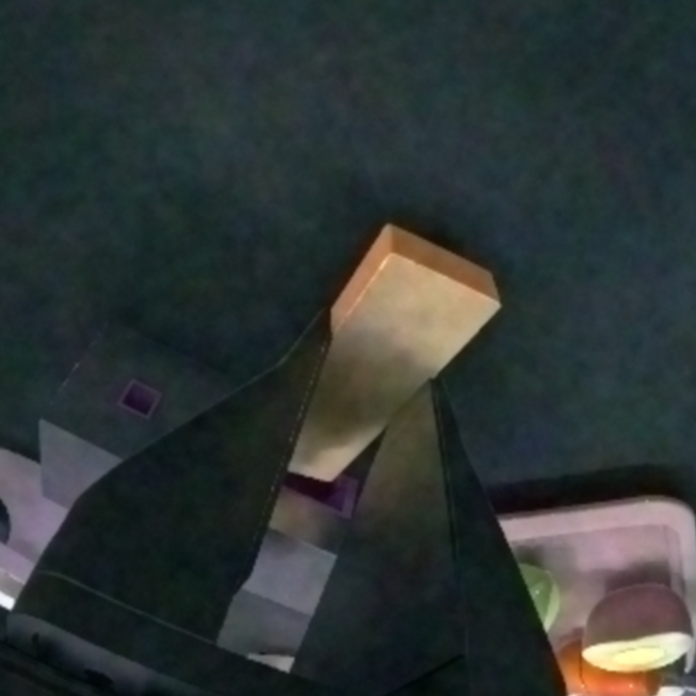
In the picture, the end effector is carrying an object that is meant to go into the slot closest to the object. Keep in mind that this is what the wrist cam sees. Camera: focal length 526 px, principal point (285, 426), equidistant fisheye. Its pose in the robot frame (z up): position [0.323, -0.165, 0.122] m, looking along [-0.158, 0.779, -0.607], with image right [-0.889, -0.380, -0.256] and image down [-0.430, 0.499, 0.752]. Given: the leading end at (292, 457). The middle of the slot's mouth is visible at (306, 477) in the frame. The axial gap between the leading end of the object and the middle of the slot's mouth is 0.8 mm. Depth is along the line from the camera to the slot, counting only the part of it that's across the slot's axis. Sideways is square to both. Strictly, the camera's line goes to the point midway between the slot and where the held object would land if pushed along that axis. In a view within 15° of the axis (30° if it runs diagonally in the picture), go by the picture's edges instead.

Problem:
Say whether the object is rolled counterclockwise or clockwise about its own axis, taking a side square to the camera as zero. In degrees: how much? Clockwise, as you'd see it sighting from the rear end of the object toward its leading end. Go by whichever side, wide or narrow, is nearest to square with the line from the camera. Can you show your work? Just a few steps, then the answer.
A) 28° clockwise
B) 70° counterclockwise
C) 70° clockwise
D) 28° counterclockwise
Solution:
Across its leading end, its midline runs from (251, 445) to (331, 468)
Square to the camera, that would run from (258, 430) to (325, 484)
So it's rolled about 28° counterclockwise
Answer: D

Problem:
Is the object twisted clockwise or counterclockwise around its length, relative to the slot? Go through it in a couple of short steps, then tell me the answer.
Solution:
Across its leading end, its midline runs from (251, 445) to (331, 468)
Matched to the slot, that would run from (253, 439) to (330, 474)
So it's rolled about 11° counterclockwise
Answer: Counterclockwise

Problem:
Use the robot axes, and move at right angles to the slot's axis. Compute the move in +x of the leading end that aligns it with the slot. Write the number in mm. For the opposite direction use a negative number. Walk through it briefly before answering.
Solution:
Move right ≈ 6.7 mm, along [-0.93, 0.00, 0.36]
Move away from the camera ≈ -1.4 mm, along [-0.36, 0.00, -0.93]
x: 6.7 × -0.93 + -1.4 × -0.36 = -5.7 mm
Answer: -5.7

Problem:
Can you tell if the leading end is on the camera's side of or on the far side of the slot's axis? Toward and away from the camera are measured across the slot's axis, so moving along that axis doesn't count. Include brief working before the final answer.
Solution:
Leading end at (292, 457), slot at (306, 477)
Gap along the axis ≈ 0.8 mm
Pushed straight in, it lands at (291, 458)
Its miss has a component of 4.0 px away from the camera
Scale that way ≈ 2.86 px/mm
Offset = 4.0 / 2.86 = 1.4 mm
Answer: Far side

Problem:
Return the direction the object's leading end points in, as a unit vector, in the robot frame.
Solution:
[-0.02, 1.00, 0.01]

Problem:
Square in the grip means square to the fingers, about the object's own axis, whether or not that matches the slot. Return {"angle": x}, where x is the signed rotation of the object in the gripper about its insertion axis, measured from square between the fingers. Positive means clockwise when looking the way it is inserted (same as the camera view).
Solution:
{"angle": -11}

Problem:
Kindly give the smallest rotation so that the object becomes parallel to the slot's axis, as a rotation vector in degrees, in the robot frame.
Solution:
[0, 0, -1]
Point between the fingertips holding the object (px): (373, 356)
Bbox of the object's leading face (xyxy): [249, 431, 331, 482]
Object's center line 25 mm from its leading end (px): (330, 409)
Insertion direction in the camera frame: [-0.38, 0.50, 0.78]
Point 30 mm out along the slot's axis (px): (358, 423)
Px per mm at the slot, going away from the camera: 2.9
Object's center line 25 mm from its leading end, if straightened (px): (332, 410)
